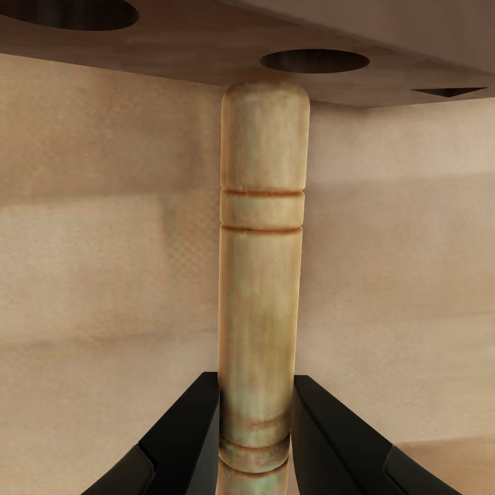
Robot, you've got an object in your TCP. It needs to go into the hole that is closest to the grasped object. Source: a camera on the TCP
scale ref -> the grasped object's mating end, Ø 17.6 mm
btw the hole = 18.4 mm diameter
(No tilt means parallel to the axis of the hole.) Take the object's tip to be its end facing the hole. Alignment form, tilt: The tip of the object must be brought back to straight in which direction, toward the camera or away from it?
The tip must be brought back 2° away from the camera.

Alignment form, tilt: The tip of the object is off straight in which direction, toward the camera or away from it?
The tip is off straight by 2° toward the camera.

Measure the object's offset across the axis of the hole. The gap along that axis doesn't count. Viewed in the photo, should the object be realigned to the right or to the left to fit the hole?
Right

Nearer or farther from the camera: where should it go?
nearer

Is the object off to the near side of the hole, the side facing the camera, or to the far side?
far

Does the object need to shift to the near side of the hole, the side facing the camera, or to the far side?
near
